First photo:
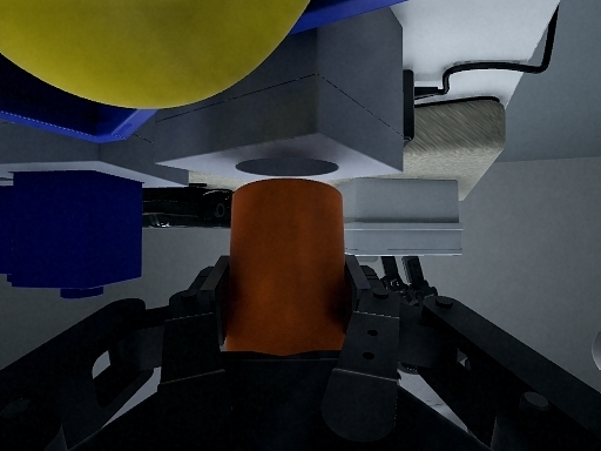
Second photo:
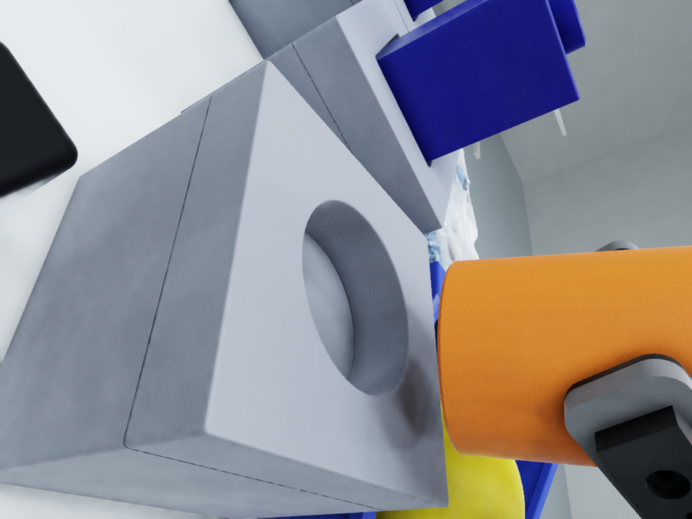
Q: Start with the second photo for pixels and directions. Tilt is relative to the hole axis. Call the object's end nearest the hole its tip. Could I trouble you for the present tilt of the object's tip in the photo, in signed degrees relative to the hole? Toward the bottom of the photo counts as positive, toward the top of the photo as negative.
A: -13°
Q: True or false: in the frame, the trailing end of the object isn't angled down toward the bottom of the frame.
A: False
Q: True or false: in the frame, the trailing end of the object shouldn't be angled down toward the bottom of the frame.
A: True
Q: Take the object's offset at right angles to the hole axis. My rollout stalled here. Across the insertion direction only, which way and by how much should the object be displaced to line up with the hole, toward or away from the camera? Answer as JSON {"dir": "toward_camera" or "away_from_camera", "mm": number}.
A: {"dir": "toward_camera", "mm": 10}
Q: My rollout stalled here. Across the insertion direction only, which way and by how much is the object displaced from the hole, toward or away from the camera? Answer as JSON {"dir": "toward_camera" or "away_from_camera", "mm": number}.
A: {"dir": "away_from_camera", "mm": 10}
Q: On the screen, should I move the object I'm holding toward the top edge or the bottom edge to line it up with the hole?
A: top
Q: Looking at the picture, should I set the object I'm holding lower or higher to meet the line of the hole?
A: higher
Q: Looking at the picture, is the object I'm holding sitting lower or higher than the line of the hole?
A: lower
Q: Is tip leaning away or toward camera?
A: toward
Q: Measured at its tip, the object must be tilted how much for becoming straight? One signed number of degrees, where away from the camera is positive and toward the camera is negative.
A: +6°
